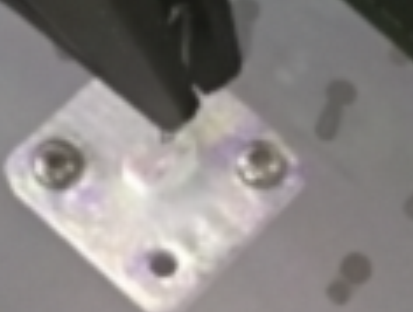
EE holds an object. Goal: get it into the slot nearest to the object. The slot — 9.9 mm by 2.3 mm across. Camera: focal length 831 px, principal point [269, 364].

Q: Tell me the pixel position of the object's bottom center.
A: [174, 135]
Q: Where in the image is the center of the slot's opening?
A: [159, 150]
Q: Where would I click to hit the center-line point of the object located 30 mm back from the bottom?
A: [175, 31]
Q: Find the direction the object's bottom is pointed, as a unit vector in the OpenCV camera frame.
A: [-0.11, 0.19, 0.98]
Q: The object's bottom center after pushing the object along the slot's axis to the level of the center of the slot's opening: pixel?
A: [174, 140]
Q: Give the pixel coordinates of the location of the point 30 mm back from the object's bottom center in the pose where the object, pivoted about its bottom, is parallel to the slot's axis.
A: [177, 28]
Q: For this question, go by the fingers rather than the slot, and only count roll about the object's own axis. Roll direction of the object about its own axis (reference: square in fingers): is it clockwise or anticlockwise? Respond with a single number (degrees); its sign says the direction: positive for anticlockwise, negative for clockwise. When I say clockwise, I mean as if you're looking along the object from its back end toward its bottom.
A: 6
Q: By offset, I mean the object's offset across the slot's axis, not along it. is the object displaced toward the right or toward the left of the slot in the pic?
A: toward the right
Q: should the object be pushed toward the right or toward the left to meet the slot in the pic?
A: toward the left
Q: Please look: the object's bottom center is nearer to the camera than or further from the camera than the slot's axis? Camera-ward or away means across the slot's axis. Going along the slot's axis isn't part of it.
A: Further
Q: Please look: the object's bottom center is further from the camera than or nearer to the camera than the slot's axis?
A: Further
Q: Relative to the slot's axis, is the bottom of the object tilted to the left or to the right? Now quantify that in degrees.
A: 0 degrees
